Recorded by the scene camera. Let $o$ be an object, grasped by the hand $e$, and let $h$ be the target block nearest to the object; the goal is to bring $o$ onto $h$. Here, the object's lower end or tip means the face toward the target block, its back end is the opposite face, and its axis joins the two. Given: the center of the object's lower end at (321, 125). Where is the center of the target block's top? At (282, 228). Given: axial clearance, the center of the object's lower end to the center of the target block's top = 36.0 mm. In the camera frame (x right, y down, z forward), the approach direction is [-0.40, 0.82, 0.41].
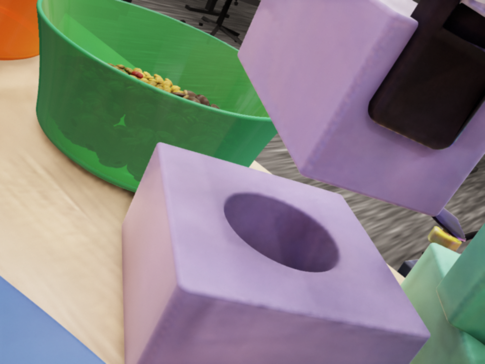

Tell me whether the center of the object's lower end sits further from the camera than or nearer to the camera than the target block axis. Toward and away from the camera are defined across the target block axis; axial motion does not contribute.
nearer
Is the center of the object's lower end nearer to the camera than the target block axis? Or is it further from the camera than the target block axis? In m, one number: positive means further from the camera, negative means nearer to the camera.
-0.0034
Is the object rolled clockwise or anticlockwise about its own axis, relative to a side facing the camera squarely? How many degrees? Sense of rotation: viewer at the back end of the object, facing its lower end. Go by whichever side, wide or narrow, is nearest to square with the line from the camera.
anticlockwise, 29 deg
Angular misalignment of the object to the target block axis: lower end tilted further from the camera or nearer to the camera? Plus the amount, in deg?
further, 1 deg
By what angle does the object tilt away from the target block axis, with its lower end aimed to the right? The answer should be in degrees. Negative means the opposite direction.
-1
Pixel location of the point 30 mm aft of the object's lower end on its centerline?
(375, 25)
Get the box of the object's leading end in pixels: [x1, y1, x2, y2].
[235, 55, 440, 220]
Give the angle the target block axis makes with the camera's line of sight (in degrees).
64 deg
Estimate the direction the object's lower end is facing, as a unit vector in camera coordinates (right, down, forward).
[-0.41, 0.81, 0.42]
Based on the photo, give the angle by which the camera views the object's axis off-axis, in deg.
74 deg
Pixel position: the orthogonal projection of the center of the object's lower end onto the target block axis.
(336, 129)
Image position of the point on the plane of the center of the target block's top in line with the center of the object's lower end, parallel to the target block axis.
(267, 226)
